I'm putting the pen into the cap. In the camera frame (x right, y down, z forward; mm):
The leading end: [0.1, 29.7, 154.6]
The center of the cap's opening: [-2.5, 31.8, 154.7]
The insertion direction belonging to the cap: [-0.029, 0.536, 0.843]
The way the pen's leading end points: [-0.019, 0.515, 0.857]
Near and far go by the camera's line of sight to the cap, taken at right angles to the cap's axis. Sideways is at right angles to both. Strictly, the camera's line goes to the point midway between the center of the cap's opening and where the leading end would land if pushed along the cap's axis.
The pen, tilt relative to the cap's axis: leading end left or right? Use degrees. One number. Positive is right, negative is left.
0.5

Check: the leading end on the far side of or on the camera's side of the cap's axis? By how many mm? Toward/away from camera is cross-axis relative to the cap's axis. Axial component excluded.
1.8 mm to the far side

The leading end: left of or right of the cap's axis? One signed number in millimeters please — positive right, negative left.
2.4

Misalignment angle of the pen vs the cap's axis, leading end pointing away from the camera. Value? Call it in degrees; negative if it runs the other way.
1.5
